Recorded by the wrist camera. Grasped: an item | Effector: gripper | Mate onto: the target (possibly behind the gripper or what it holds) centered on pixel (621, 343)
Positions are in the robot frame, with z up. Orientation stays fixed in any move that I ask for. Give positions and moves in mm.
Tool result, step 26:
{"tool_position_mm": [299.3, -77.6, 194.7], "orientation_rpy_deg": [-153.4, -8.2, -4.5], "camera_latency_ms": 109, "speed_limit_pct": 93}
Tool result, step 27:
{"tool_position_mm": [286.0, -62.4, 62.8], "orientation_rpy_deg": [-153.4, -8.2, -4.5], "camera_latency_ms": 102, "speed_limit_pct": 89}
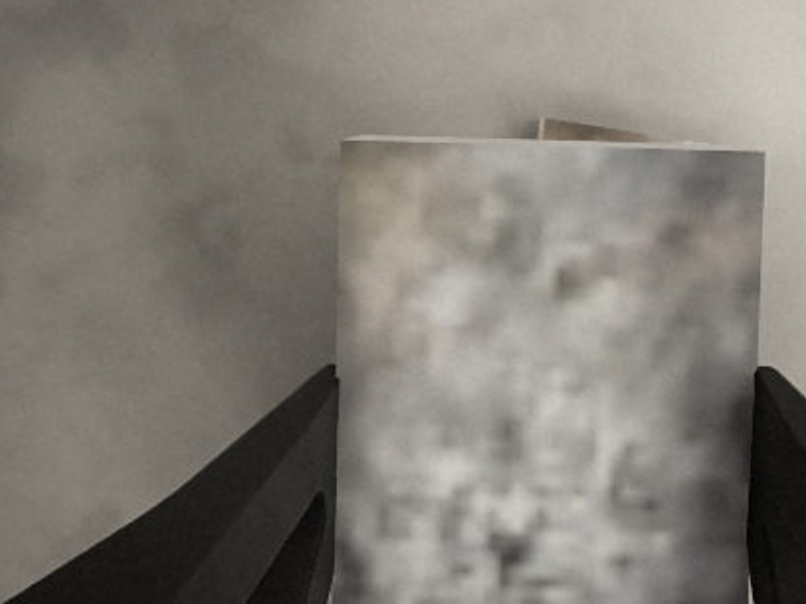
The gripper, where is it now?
[286.0, -62.4, 62.8]
